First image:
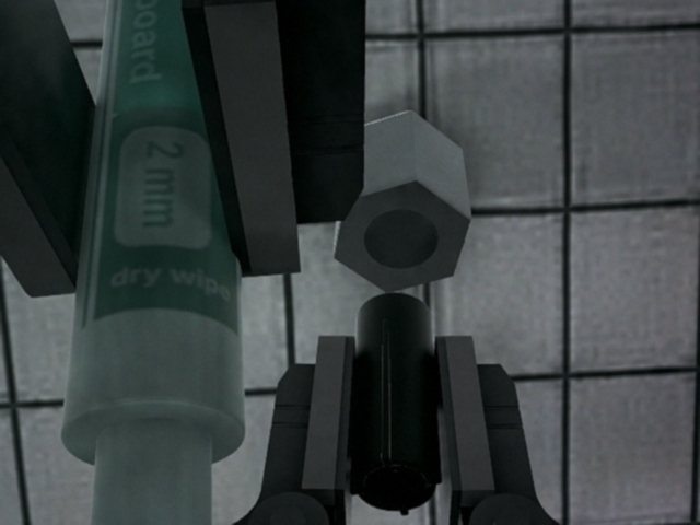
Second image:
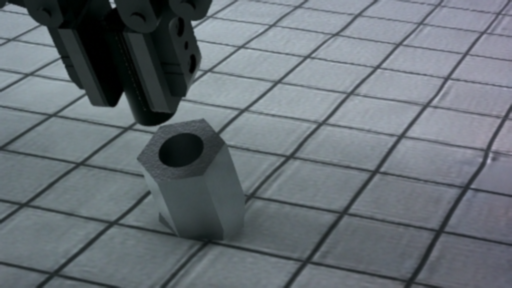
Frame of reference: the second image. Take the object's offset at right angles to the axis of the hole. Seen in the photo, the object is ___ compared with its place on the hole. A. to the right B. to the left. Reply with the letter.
B

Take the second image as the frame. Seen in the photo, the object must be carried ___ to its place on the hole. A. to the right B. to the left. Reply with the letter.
A

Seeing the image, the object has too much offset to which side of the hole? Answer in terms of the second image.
The left

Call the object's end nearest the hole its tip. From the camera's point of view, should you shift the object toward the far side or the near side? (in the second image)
The far side

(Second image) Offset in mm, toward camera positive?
1.6 mm

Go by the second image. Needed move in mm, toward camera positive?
-1.6 mm
